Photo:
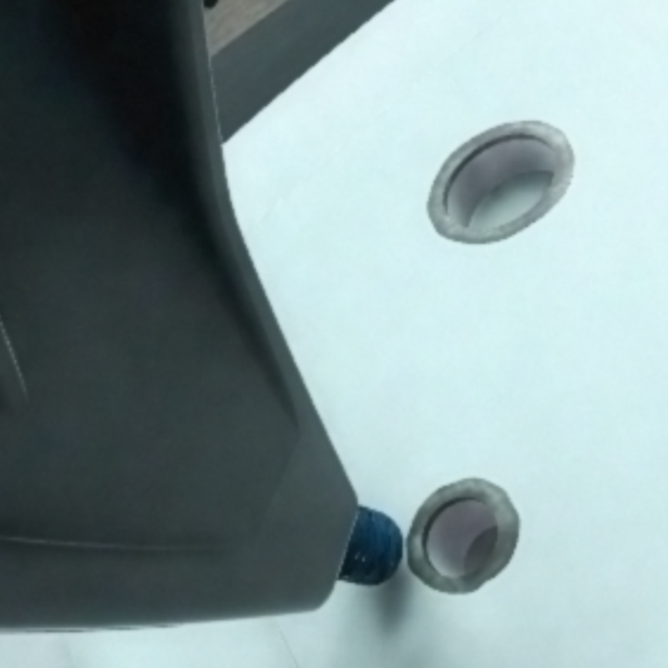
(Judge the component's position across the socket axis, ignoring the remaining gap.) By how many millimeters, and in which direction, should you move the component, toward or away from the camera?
6.5 mm toward the camera

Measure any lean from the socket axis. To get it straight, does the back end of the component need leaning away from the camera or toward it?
Away from the camera

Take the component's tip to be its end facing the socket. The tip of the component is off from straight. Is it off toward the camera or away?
away

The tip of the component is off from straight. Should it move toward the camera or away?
toward

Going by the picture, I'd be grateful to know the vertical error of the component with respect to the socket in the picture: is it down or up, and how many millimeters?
Down, 5.7 mm

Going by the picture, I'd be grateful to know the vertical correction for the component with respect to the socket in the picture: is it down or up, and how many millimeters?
Up, 5.7 mm

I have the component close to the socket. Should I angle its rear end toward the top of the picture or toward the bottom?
Top

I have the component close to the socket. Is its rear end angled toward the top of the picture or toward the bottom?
Bottom
